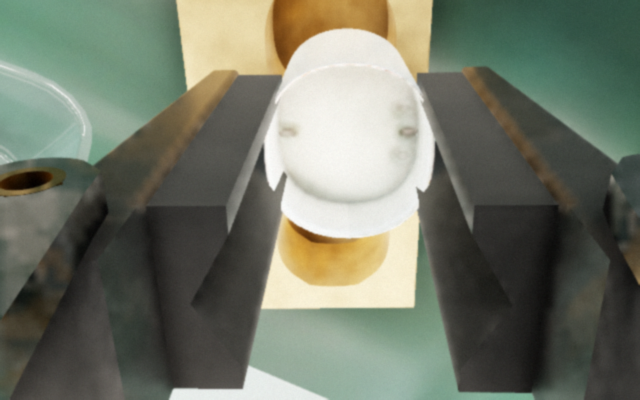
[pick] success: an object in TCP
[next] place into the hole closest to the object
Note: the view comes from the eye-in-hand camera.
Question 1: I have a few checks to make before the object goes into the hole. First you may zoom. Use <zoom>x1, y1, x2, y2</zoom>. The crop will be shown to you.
<zoom>90, 0, 440, 350</zoom>
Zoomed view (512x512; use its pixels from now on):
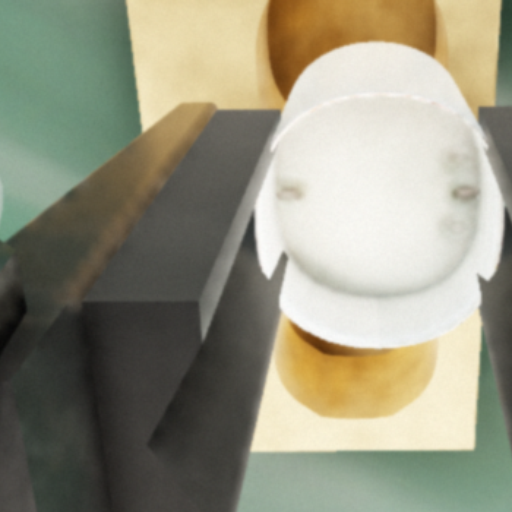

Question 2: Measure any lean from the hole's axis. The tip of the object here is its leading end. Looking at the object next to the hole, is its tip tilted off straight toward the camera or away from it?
Its tip is tilted off away from the camera.

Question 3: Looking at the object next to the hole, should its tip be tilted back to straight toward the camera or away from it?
Its tip should be tilted back toward the camera.

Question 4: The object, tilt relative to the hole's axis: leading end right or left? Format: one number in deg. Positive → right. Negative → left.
0

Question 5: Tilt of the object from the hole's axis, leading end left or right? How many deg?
0°

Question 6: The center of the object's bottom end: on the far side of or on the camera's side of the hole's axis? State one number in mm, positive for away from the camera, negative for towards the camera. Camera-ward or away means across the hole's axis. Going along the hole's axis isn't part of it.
9

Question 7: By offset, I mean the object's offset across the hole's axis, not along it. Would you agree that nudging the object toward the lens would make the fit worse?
No
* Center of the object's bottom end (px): (374, 147)
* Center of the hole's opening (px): (351, 72)
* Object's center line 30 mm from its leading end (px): (378, 215)
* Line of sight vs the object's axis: 15°
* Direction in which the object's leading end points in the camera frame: [0.02, -0.41, 0.91]

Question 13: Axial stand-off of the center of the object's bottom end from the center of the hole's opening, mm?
Can't tell exactly when looking along the axis: probably 0 to 13 mm. A side view would settle it.
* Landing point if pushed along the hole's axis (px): (373, 131)
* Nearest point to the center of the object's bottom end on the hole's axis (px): (352, 85)
